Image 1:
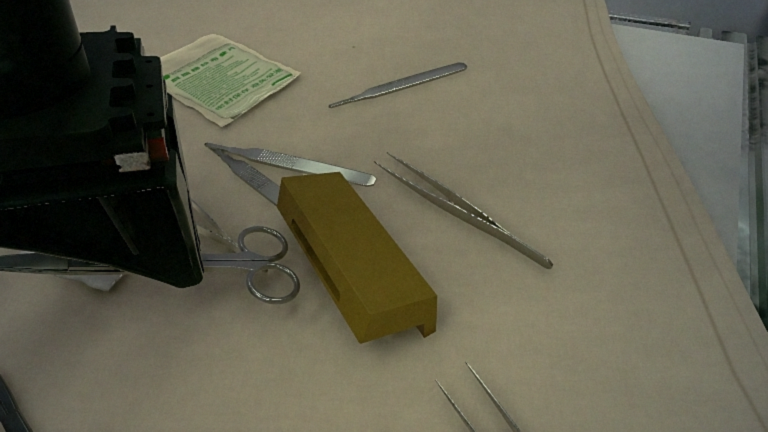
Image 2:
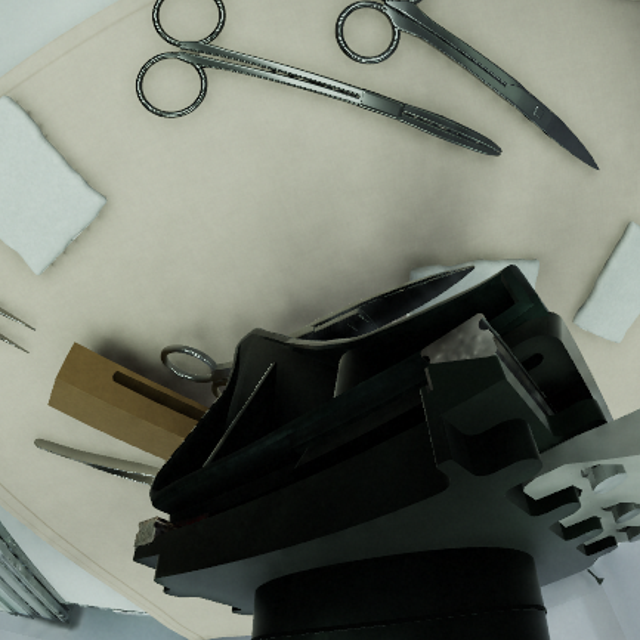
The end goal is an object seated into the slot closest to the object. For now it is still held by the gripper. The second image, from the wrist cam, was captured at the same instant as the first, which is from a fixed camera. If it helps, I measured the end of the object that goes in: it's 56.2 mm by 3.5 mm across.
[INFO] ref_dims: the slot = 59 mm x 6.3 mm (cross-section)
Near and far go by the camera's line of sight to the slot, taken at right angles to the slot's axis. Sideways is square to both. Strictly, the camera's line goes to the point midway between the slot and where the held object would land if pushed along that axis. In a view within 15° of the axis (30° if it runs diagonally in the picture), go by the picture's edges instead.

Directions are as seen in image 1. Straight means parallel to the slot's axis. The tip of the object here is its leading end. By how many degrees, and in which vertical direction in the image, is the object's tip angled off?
11° down
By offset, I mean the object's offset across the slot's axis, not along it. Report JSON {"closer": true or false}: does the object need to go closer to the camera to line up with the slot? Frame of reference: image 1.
{"closer": true}
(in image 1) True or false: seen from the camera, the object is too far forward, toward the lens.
False
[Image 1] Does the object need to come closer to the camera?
Yes.
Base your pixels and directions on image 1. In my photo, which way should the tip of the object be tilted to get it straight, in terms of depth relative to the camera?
Away from the camera
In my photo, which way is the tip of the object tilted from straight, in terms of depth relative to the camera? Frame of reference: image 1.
Toward the camera
